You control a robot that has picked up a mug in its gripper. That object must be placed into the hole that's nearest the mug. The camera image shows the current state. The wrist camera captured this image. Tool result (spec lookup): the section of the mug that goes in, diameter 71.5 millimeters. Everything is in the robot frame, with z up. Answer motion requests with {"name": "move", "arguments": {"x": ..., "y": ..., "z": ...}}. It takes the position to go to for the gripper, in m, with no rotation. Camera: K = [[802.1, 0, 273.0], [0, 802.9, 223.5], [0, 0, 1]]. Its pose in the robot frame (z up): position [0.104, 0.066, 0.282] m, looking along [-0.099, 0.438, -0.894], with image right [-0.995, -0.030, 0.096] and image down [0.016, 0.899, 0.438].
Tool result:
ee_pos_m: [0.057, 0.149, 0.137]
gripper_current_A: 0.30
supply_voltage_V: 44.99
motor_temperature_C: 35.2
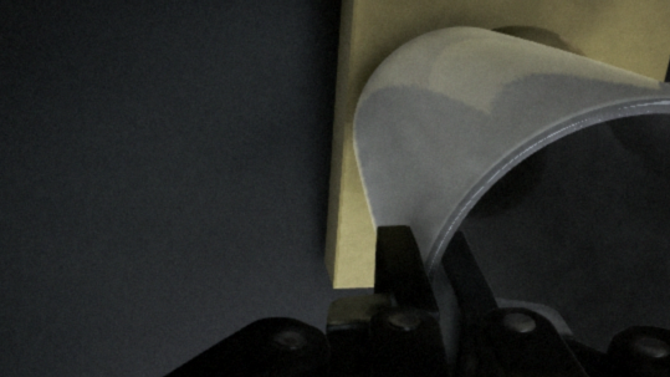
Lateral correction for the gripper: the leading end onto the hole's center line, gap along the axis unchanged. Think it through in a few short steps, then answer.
Now at [0.057, 0.149, 0.137]
Move by [-0.021, 0.003, 0.000]
x: 0.057 - 0.021 = 0.036
y: 0.149 + 0.003 = 0.152
z: 0.137 + 0.000 = 0.137
So: {"name": "move", "arguments": {"x": 0.036, "y": 0.152, "z": 0.137}}

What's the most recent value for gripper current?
0.30 A

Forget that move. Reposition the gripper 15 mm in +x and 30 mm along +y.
{"name": "move", "arguments": {"x": 0.072, "y": 0.179, "z": 0.137}}
